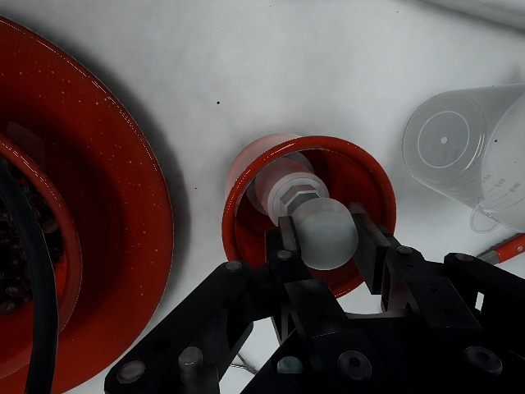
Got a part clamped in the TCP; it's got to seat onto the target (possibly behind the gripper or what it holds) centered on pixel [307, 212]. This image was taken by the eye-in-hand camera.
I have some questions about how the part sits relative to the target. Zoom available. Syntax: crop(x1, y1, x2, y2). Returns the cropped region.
crop(260, 180, 370, 290)
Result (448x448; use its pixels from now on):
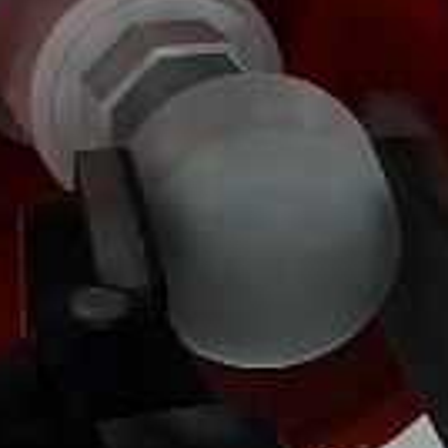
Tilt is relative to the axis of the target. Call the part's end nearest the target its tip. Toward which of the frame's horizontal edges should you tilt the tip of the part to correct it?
Toward the bottom edge
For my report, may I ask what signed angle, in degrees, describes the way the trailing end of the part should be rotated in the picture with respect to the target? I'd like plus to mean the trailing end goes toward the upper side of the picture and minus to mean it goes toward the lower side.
+4°
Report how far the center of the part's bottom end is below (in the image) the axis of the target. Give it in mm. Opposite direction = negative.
2
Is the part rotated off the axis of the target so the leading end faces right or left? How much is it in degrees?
8 deg right
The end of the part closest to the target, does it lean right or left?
It leans right.
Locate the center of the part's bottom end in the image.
(245, 197)
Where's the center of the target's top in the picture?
(194, 135)
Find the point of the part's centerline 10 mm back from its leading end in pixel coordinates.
(262, 236)
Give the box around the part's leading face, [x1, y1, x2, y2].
[112, 72, 378, 314]
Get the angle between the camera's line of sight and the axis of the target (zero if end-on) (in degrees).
26
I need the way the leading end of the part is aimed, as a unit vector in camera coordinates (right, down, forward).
[-0.03, -0.35, 0.94]
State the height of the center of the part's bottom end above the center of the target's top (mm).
17
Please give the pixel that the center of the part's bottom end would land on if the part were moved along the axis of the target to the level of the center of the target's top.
(203, 150)
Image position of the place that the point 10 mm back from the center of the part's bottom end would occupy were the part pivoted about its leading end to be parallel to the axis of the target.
(274, 229)
